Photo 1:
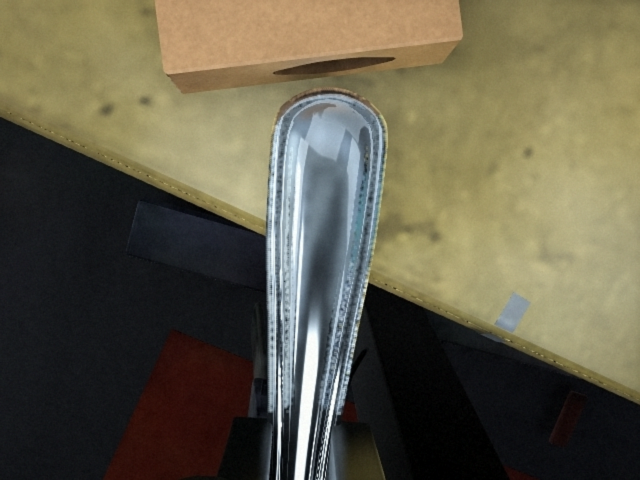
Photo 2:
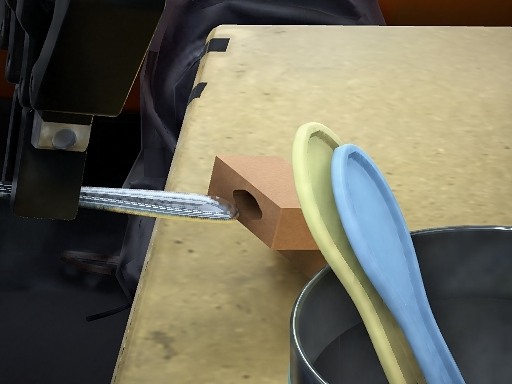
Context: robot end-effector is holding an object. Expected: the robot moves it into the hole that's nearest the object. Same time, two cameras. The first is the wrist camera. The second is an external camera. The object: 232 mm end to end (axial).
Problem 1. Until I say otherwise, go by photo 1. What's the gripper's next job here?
Swing the object's rear end 13° right, pivoting on its leading end. Shift the object 2.6 mm toward the camera. Then slide it straight in.
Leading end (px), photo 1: x=334, y=87
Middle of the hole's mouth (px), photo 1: x=334, y=66
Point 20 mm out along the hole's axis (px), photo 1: x=348, y=179
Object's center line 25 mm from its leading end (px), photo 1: x=321, y=226
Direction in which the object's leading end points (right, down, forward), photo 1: [0.09, -1.00, 0.00]
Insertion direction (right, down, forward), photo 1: [-0.12, -0.99, 0.00]
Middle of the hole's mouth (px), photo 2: x=247, y=204
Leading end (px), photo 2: x=237, y=211
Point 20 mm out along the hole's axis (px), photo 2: x=197, y=203
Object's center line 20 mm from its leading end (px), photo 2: x=183, y=206
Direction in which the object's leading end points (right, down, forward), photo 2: [0.94, 0.09, 0.34]
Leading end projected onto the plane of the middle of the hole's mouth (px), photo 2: x=245, y=211
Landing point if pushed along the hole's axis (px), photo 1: x=332, y=69

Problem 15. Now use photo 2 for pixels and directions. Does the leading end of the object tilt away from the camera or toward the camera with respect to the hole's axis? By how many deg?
12° toward

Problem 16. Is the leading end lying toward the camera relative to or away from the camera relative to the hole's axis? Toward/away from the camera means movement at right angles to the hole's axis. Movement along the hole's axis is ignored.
Away
